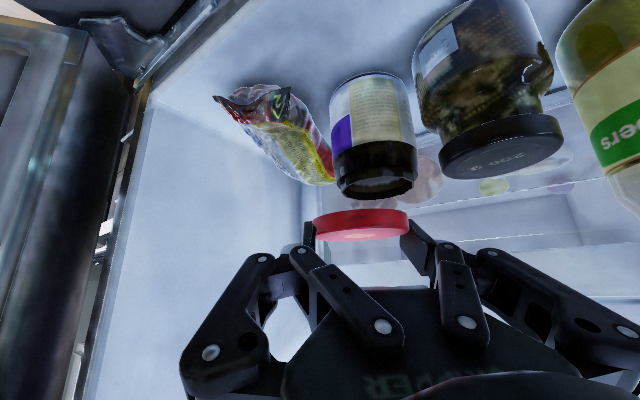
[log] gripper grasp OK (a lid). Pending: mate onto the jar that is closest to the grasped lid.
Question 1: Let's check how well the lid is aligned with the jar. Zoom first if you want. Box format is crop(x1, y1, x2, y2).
crop(240, 60, 500, 320)
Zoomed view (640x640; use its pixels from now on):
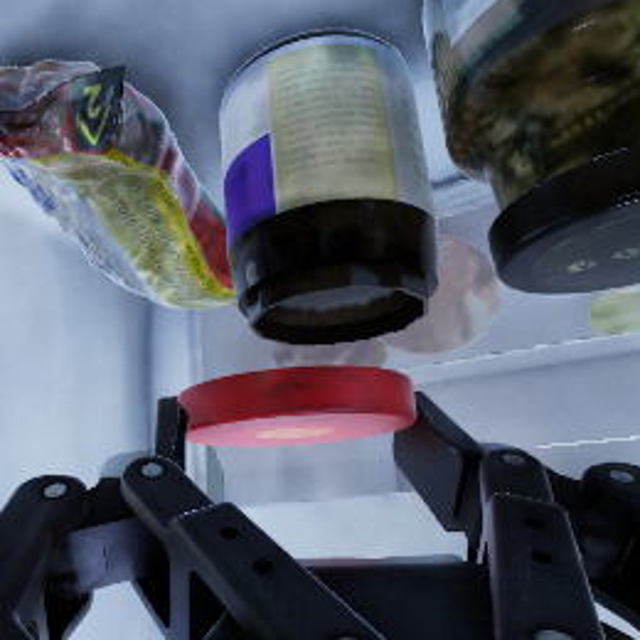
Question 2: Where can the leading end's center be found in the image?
(290, 393)
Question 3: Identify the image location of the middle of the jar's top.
(337, 320)
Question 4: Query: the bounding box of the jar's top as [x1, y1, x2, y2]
[249, 286, 429, 345]
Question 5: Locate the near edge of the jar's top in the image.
(338, 287)
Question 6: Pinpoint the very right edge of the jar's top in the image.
(430, 310)
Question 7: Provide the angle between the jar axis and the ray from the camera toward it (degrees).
71°
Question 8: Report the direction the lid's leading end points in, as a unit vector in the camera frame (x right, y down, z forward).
[-0.04, -0.96, 0.28]
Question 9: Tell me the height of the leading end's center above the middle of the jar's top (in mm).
28.0 mm
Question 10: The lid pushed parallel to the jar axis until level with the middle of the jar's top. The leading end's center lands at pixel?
(282, 299)
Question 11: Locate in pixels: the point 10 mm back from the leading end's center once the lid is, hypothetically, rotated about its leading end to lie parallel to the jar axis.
(293, 429)
